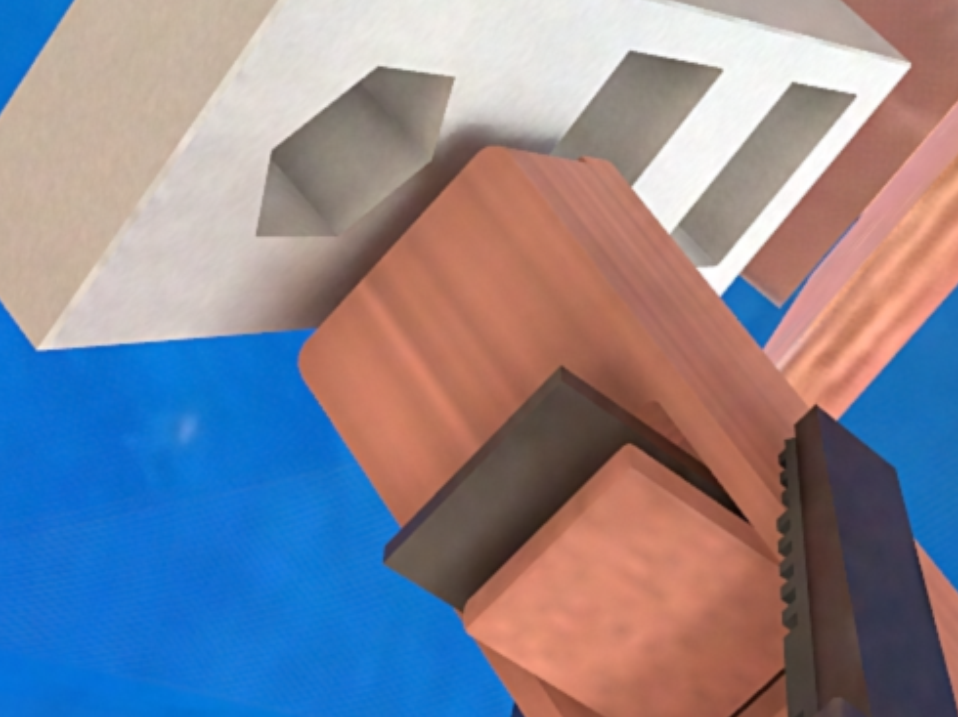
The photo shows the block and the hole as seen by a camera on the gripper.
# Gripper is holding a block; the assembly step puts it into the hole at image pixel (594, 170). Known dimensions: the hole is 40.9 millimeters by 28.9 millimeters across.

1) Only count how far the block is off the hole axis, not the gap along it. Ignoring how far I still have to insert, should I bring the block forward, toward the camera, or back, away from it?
I should bring it back.
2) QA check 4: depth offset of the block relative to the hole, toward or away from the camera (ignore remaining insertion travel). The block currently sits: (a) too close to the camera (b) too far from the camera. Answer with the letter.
a
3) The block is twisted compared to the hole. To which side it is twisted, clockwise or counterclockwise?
Clockwise
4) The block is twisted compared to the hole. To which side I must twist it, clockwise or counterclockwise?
Counterclockwise
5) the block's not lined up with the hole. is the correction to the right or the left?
to the right
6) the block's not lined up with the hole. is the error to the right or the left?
to the left
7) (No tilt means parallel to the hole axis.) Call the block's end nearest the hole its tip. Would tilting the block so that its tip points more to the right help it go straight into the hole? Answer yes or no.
no
